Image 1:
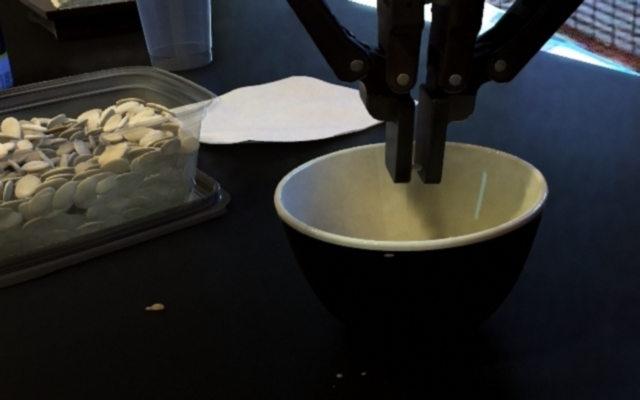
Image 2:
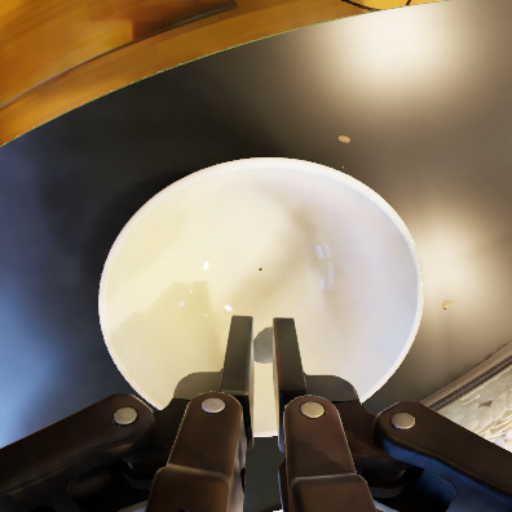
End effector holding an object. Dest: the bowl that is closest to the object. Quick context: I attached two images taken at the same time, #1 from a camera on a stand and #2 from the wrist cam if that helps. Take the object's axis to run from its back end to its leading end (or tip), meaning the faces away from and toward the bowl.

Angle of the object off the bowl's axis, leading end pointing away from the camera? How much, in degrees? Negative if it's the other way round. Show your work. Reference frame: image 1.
If it were straight, the object would be seen about 69° from end-on
It's seen about 86° from end-on
Its back end leans 86 - 69 = 17° further from the camera, so its leading end points nearer to the camera
=> -17
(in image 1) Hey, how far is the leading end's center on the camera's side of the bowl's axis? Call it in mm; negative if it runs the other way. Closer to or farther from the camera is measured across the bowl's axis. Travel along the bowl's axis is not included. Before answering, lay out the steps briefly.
Image 1: leading end at [409, 171], bowl at [408, 184]
Image 2: leading end at [268, 342], bowl at [268, 331]
Let g be the gap along the axis, d the offset away from image 1's camera, and s the offset to the right in image 1
s ≈ 0.4 mm
In image 1 it looks 5.6 mm out along the axis: 0.93 g + 0.38 d = 5.6
In image 2 it looks 3.8 mm out along the axis: 0.58 g + 0.76 d - 0.29 s = 3.8
Solving: g = 5.7 mm, d = 0.8 mm
=> -0.8
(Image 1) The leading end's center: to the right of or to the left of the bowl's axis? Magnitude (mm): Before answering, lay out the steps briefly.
Leading end at [409, 171], bowl at [408, 184]
Gap along the axis ≈ 5.7 mm
Pushed straight in, it lands at [409, 183]
Its miss has a component of 1.1 px to the right
Scale that way ≈ 2.37 px/mm
Offset = 1.1 / 2.37 = 0.5 mm
=> 0.5 mm right
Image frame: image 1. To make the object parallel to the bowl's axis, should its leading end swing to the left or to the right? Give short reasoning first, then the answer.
Leading end at [409, 171]
10 mm back along its center line: [407, 147]
If it were straight, that would be at [408, 149]
The difference has a component of 0.9 px to the left
At about 2.4 px/mm, that's 0.9 / 2.4 = 0.4 mm
Its back end leans asin(0.4 / 10) = 2° that way, so its leading end points to the right
=> Left
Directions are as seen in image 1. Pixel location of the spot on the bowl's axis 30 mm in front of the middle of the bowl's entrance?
[406, 116]
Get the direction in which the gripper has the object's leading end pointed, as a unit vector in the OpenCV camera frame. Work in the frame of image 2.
[-0.12, -0.56, 0.82]
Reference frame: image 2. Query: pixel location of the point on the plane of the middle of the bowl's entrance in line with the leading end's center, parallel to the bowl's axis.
[266, 332]
